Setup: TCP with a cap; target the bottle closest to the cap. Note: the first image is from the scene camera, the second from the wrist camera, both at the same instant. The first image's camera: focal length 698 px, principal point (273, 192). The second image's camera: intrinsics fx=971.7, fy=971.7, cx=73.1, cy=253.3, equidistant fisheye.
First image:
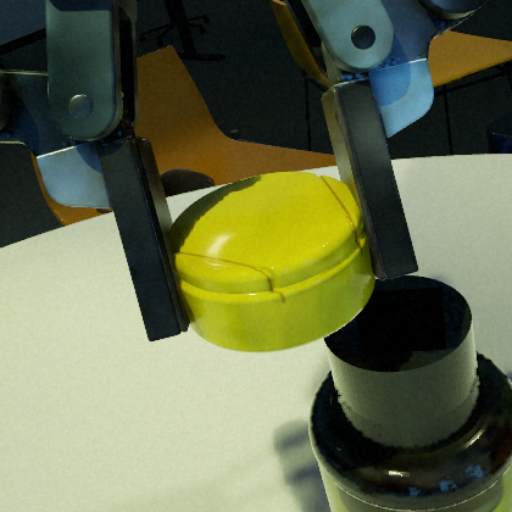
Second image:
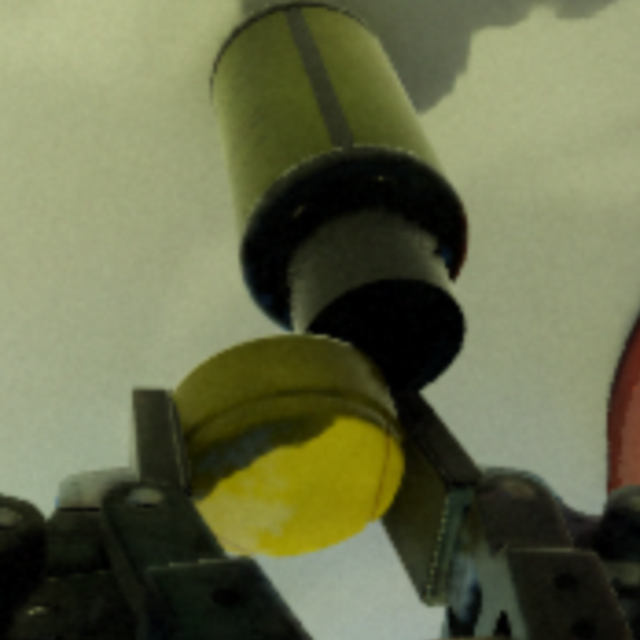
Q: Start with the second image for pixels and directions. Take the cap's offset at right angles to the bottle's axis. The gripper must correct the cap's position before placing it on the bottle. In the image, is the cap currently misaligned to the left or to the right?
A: To the left
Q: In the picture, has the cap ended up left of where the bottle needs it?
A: Yes
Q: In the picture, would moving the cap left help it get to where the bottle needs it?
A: No
